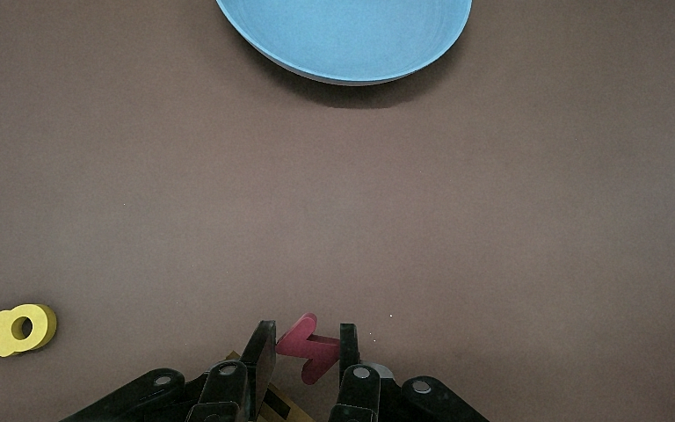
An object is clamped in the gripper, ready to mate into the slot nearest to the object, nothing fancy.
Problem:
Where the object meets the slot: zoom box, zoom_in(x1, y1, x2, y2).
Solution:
zoom_in(200, 262, 360, 422)
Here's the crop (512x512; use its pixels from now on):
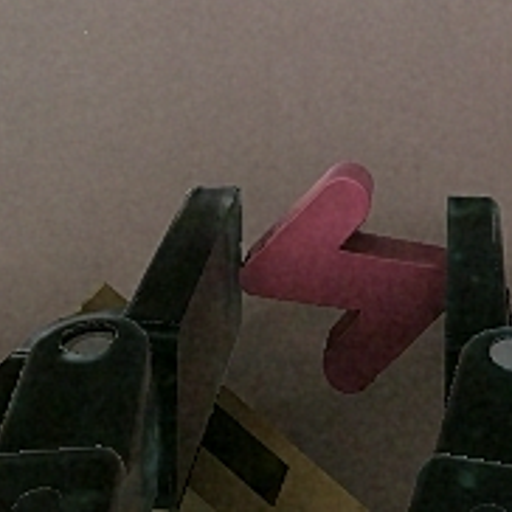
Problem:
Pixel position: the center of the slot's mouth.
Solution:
(211, 425)
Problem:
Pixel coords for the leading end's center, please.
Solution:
(292, 330)
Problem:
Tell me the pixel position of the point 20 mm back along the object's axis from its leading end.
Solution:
(392, 229)
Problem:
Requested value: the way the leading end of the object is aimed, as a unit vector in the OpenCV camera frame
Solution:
[-0.70, 0.71, 0.01]
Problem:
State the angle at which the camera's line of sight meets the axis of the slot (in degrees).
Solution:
58 degrees
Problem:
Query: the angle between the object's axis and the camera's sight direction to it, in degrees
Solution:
68 degrees
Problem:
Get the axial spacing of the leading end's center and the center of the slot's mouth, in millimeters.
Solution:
13.7 mm
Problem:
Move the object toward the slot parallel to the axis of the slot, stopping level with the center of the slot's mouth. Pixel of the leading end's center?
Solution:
(232, 402)
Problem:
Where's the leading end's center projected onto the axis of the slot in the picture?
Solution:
(273, 350)
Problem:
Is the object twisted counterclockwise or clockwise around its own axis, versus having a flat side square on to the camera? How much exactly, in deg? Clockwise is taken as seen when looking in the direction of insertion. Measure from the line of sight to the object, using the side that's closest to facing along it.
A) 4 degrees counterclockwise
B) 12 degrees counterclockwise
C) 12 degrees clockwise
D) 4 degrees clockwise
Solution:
B
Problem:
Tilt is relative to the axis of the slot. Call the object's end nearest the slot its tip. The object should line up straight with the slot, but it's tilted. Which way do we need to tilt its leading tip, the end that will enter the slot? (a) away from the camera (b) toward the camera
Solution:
a
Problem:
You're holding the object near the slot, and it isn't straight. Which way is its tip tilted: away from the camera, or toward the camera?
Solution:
toward
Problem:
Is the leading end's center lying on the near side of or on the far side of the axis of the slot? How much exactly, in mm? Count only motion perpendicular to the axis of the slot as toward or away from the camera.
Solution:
far side, 7.6 mm
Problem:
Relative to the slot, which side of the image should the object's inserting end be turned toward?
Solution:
Right
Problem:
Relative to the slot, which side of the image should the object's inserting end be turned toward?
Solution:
Right
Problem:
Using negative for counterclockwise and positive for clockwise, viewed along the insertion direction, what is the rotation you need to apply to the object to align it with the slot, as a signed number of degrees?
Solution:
+3°
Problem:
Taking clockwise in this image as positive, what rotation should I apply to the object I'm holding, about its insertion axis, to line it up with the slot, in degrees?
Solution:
+3°
